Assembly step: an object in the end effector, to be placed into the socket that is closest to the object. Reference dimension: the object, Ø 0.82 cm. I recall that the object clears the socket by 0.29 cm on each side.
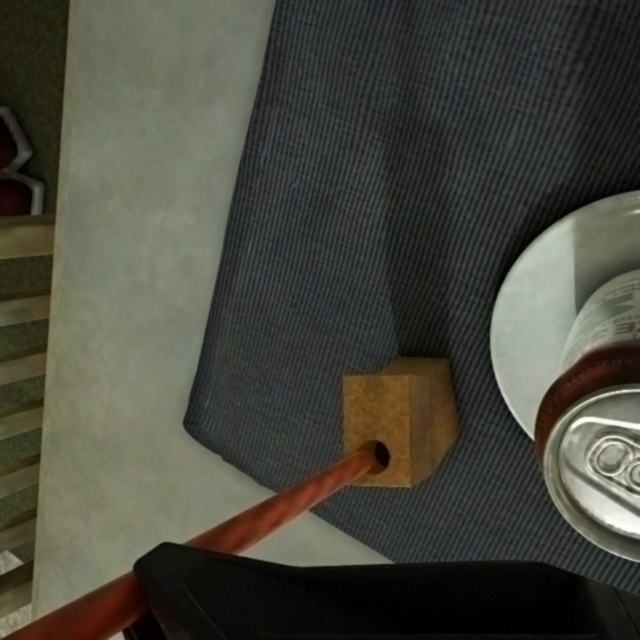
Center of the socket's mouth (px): (372, 457)
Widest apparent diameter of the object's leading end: 21 px
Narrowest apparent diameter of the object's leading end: 19 px
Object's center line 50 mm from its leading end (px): (318, 486)
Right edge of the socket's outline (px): (389, 457)
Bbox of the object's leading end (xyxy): [353, 450, 373, 471]
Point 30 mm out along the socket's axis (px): (353, 463)
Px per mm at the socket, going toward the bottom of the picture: 2.5
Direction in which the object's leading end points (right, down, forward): [0.35, 0.04, 0.94]
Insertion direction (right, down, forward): [0.32, 0.13, 0.94]
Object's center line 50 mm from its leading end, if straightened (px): (324, 473)
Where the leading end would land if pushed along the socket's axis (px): (367, 459)
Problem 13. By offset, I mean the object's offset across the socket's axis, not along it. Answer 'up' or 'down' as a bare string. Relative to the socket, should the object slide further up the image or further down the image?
up
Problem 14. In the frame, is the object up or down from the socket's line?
It's down from the line in the frame.
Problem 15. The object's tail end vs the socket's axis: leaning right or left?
Left
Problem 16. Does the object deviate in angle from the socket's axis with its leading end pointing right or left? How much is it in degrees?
Right, 2°
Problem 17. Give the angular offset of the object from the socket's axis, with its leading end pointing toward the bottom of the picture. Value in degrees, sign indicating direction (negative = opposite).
-5
